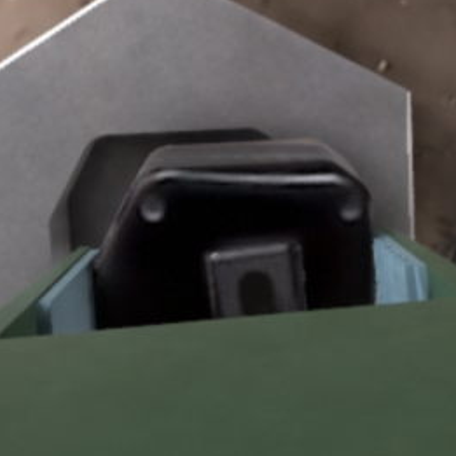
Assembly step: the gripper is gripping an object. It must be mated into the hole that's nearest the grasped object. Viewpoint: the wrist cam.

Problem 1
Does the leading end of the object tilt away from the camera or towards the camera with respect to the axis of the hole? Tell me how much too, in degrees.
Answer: 0°
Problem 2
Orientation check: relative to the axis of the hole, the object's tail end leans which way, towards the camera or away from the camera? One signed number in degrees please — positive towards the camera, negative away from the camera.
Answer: 0
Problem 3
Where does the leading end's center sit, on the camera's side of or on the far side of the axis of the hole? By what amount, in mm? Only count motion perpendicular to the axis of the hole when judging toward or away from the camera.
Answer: 1 mm to the far side
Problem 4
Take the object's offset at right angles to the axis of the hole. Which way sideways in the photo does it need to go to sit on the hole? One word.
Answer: left
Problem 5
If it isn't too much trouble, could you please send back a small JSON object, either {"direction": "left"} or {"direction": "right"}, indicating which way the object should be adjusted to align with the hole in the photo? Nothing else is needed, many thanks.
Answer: {"direction": "left"}
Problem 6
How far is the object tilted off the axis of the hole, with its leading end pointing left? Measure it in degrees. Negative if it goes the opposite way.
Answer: 0
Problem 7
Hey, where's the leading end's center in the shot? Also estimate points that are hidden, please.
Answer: (234, 253)
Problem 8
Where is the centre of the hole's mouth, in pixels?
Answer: (174, 245)
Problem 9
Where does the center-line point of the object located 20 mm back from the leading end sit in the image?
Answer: (236, 285)
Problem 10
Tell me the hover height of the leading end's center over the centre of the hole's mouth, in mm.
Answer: 2
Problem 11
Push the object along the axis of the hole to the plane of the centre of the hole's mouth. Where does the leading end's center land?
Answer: (234, 250)
